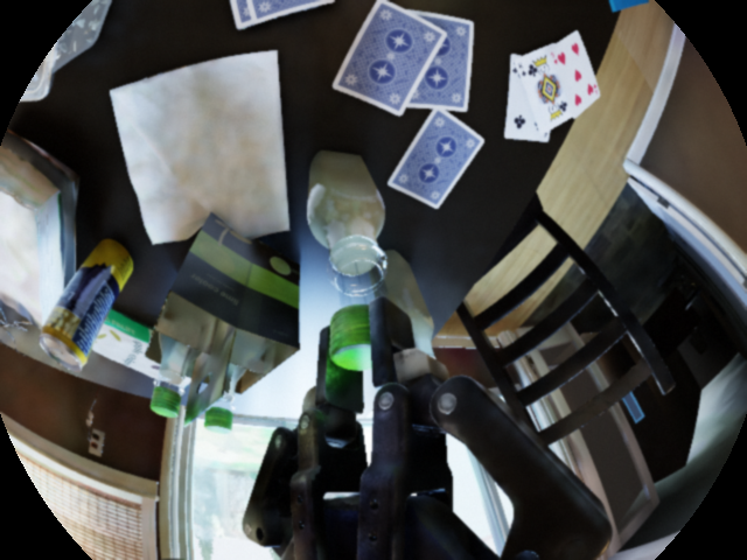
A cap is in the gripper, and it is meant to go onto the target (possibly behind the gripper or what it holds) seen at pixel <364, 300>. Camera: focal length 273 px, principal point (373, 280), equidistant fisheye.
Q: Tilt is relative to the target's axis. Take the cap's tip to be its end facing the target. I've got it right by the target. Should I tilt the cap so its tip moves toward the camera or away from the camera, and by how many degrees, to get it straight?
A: Tip away from the camera, 3.2°
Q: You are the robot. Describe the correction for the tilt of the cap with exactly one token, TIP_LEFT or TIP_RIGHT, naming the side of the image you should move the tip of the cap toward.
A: TIP_LEFT
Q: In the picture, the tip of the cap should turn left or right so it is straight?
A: left
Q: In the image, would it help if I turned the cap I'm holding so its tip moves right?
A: No
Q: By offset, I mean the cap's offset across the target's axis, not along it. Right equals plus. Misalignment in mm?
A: -3.6 mm
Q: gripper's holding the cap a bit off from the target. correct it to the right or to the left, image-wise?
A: to the right
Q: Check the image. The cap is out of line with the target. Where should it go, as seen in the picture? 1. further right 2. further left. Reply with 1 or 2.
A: 1
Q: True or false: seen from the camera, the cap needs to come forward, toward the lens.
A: True
